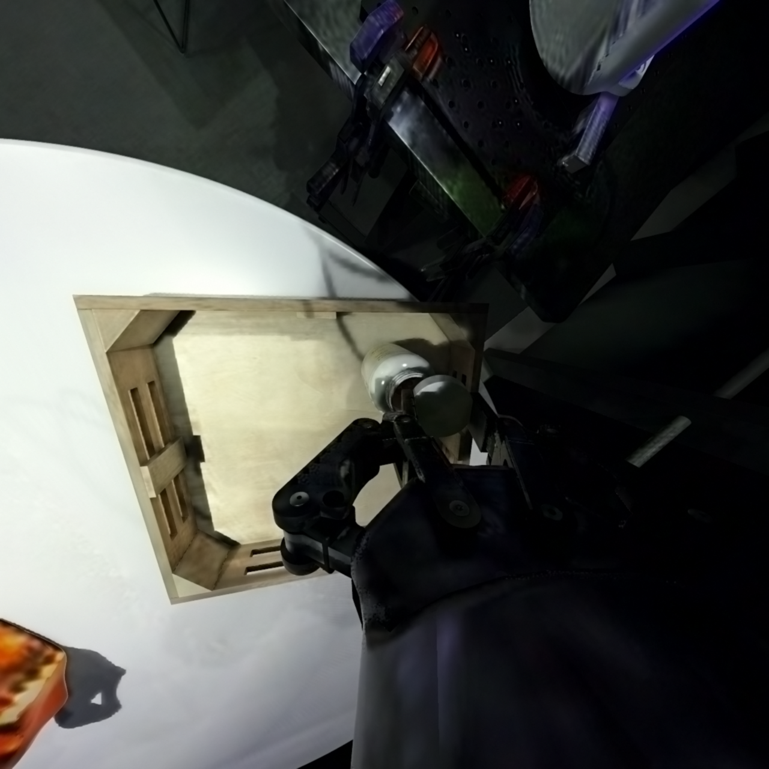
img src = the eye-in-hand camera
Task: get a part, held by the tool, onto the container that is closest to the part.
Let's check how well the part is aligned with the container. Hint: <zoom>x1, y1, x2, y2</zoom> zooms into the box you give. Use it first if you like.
<zoom>340, 310, 490, 460</zoom>
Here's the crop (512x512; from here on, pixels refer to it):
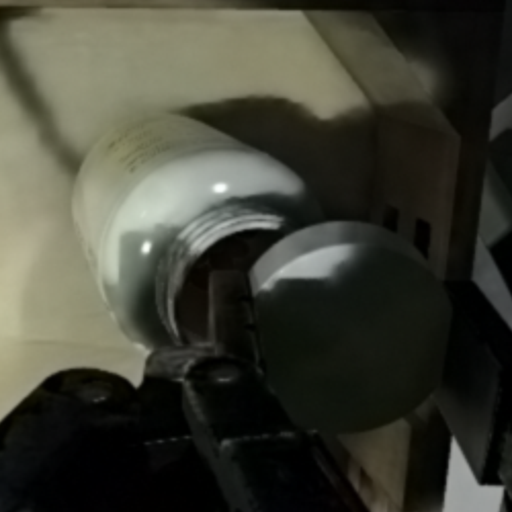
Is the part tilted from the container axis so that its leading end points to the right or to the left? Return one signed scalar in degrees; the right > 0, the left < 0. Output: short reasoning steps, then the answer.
Leading end at [337, 316]
10 mm back along its center line: [346, 340]
If it were straight, that would be at [359, 335]
The difference has a component of 11.7 px to the left
At about 5.09 px/mm, that's 11.7 / 5.09 = 2.3 mm
Its back end leans asin(2.3 / 10) = 13° that way, so its leading end points to the right
Answer: 13
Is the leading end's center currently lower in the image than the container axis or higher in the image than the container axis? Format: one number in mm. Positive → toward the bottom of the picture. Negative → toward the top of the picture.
-1.0
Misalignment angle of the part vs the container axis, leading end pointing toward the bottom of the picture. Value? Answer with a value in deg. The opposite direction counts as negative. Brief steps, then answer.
Leading end at [337, 316]
10 mm back along its center line: [346, 340]
If it were straight, that would be at [359, 335]
The difference has a component of 4.7 px toward the bottom of the picture
At about 5.06 px/mm, that's 4.7 / 5.06 = 0.9 mm
Its back end leans asin(0.9 / 10) = 5° that way, so its leading end points toward the top of the picture
Answer: -5
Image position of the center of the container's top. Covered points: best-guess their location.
[252, 300]
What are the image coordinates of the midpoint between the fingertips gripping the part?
[335, 321]
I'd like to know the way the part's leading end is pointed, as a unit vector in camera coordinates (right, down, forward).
[0.03, -0.37, 0.93]
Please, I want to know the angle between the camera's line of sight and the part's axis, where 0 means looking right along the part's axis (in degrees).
28
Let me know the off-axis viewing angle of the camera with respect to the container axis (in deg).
27
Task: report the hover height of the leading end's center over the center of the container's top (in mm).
15.0
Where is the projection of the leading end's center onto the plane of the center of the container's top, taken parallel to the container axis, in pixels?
[308, 292]
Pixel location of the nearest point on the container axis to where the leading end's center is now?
[276, 326]
